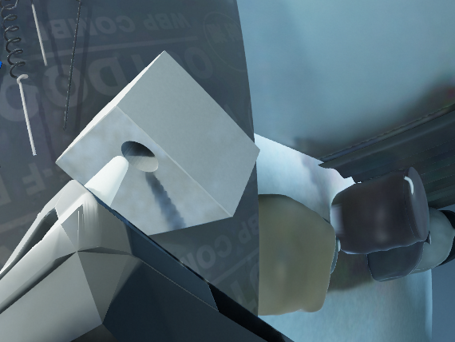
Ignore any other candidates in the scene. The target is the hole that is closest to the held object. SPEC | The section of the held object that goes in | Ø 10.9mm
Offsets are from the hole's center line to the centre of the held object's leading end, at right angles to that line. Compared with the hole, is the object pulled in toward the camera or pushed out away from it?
Pulled in
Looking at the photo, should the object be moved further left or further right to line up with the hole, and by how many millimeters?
Further right, 4.3 mm
